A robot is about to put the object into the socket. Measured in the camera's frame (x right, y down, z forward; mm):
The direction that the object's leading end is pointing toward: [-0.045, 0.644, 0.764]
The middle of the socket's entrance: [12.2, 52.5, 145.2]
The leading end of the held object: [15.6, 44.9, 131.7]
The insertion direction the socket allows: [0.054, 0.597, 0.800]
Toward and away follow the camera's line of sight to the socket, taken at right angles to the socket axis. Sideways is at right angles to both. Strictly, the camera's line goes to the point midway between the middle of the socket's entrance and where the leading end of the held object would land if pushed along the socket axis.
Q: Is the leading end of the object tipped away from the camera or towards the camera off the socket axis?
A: Towards
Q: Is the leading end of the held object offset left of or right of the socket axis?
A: Right
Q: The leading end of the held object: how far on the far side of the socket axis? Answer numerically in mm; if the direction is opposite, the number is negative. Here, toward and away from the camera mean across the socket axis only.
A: -1.4
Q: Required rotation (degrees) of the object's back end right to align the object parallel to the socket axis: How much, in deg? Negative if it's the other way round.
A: -5
